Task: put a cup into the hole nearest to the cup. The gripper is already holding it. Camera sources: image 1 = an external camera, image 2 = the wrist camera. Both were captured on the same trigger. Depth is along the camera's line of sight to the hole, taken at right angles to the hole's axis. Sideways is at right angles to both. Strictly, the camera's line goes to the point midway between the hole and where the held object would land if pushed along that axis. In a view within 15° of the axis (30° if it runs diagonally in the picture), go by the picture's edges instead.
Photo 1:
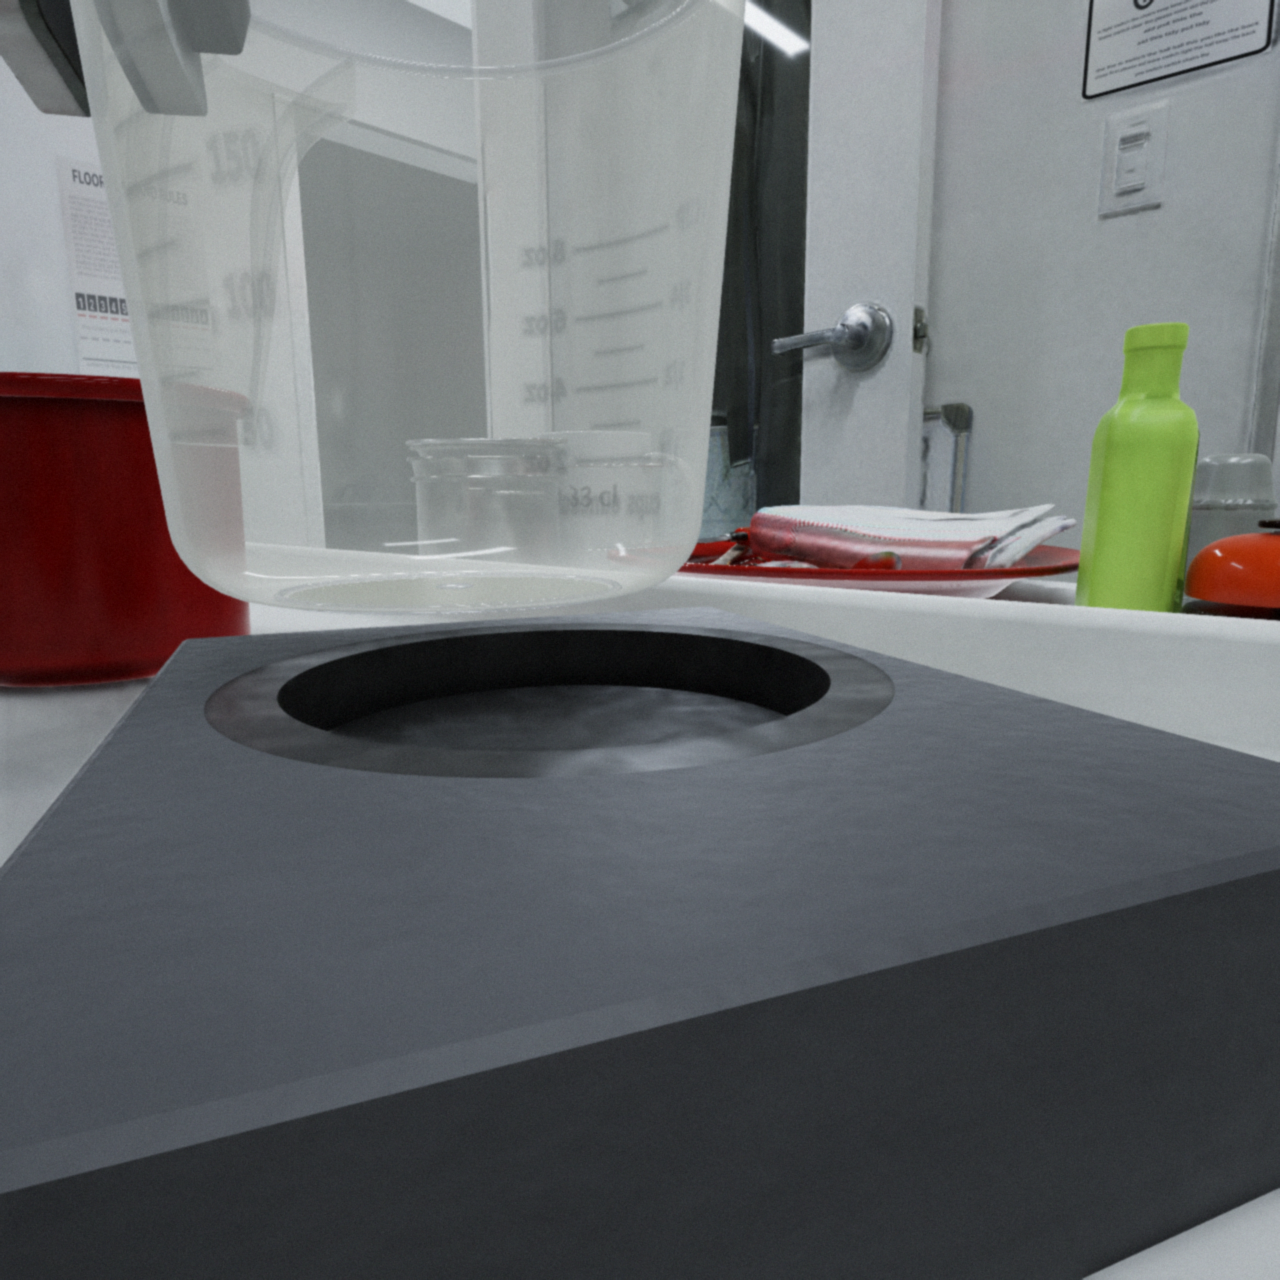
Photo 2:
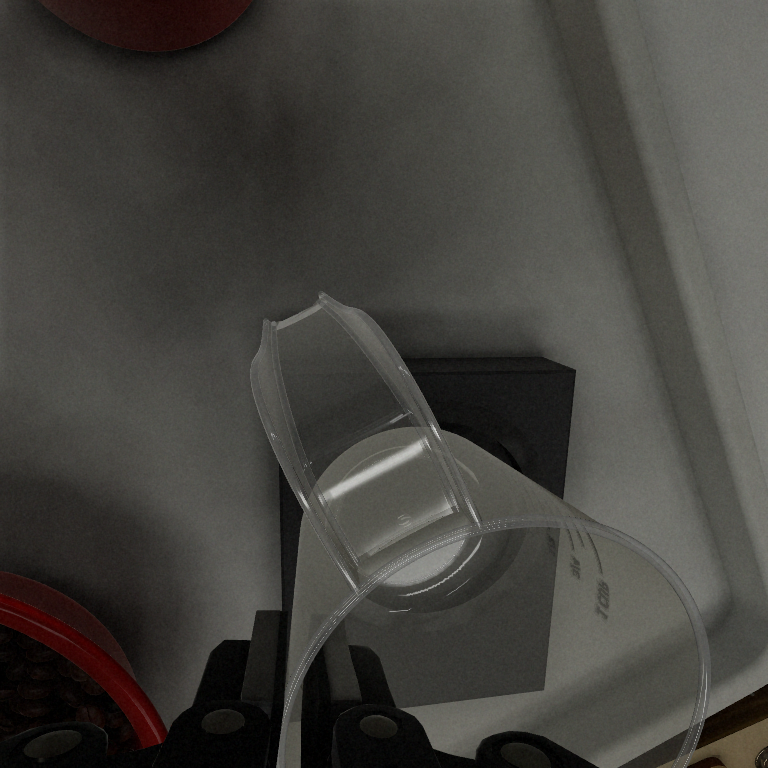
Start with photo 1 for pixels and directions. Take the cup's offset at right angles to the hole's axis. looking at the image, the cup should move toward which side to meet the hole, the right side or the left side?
the right side
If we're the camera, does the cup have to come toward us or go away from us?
toward us
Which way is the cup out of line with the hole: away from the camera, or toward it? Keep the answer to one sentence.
It is out of line away from the camera.
